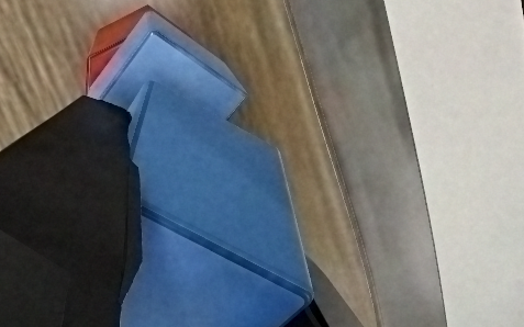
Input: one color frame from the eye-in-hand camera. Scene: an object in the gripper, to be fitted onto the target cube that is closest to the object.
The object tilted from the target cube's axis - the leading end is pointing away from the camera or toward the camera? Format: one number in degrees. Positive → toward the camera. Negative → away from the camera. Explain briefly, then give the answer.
If it were straight, the object would be seen about 31° from end-on
It's seen about 39° from end-on
Its tail end leans 39 - 31 = 8° away from the camera, so its leading end points toward the camera
=> 8
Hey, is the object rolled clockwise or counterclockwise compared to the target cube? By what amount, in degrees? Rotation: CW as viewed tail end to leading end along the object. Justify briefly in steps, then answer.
Across its leading end, its midline runs from (111, 134) to (240, 202)
Matched to the target cube, that would run from (116, 127) to (234, 208)
So it's rolled about 7° counterclockwise
=> counterclockwise, 7°
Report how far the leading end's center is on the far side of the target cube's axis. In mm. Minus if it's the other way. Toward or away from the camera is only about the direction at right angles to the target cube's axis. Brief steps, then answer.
Leading end at (177, 169), target cube at (163, 112)
Gap along the axis ≈ 15.5 mm
Pushed straight on, it lands at (170, 134)
Its miss has a component of 22.9 px away from the camera
Scale that way ≈ 3.98 px/mm
Offset = 22.9 / 3.98 = 5.8 mm
=> 5.8
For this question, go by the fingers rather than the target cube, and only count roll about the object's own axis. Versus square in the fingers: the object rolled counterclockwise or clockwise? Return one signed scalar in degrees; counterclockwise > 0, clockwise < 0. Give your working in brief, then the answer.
Across its leading end, its midline runs from (111, 134) to (240, 202)
Square in the fingers, that would run from (117, 127) to (233, 208)
So it's rolled about 8° counterclockwise
=> 8
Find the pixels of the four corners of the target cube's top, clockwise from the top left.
(152, 25), (250, 96), (172, 191), (74, 129)
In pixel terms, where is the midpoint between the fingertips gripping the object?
(160, 227)
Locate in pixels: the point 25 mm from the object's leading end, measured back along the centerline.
(163, 282)
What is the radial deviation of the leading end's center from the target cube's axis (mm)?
5.8 mm
